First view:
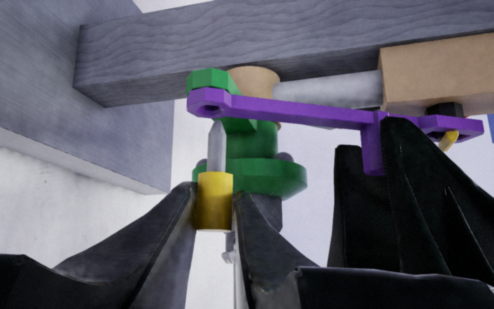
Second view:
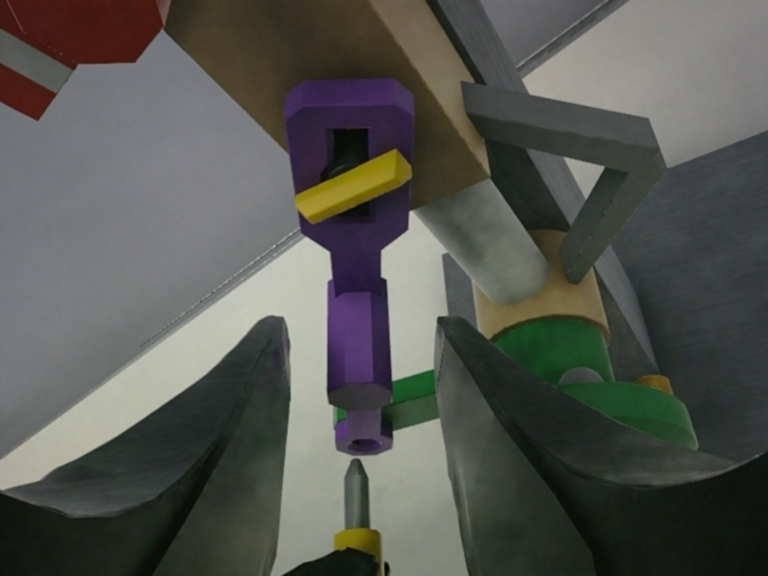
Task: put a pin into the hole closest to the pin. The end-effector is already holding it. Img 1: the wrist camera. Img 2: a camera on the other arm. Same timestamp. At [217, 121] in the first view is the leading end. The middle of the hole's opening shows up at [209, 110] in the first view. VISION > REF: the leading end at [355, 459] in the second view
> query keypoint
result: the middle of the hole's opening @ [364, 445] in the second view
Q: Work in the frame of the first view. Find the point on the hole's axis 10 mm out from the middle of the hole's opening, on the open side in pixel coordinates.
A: [209, 133]

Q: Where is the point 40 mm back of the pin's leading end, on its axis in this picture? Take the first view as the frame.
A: [214, 222]

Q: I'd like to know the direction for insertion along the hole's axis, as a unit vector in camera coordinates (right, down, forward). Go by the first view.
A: [0.00, -0.96, 0.26]

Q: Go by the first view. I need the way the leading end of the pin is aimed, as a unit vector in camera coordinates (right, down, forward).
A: [0.01, -0.96, 0.27]

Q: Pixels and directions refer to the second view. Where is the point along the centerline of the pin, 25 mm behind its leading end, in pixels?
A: [358, 545]

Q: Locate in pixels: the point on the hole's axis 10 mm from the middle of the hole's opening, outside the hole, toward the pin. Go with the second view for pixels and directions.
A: [365, 476]

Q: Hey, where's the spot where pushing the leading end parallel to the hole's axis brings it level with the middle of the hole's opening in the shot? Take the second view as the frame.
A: [355, 442]

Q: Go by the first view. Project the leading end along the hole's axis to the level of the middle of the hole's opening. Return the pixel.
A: [218, 108]

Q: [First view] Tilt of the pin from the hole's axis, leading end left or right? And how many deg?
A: right, 1.1 degrees

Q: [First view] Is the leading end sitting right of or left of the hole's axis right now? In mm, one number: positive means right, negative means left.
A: 3.3

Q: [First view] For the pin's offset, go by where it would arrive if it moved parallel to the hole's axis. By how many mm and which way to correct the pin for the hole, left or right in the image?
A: 3.3 mm left

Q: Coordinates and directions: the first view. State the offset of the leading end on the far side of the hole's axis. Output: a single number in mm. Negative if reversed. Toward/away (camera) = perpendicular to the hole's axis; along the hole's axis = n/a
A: -2.1

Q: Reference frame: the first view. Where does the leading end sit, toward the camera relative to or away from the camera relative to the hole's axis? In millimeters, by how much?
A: toward, 2.1 mm

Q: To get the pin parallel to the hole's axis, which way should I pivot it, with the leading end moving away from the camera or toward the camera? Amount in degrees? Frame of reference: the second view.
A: away, 1.1 degrees
